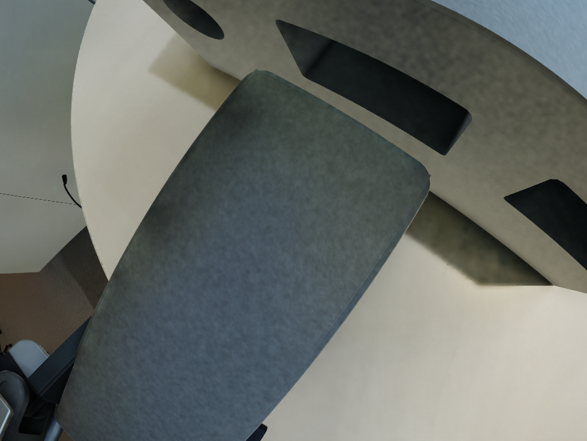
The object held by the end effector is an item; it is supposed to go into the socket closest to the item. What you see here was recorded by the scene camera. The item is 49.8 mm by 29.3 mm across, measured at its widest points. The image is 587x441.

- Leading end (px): (342, 133)
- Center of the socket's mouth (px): (368, 87)
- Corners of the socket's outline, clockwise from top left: (272, 17), (475, 115), (444, 156), (302, 76)
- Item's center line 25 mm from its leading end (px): (287, 211)
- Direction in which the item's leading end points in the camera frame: [0.57, -0.82, 0.07]
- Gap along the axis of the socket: 12 mm
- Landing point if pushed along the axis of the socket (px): (367, 97)
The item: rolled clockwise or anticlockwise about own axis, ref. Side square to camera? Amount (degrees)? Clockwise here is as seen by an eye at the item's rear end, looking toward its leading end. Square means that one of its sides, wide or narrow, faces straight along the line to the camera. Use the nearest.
Anticlockwise, 8°
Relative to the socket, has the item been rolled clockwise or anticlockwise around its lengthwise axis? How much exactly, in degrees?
Clockwise, 9°
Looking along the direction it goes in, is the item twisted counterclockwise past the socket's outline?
No.
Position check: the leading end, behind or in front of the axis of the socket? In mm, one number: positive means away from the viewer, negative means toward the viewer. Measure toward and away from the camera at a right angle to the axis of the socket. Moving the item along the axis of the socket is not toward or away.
6
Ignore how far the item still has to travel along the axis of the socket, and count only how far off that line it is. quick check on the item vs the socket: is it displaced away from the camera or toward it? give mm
away from the camera, 6 mm
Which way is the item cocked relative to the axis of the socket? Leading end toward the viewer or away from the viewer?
Away
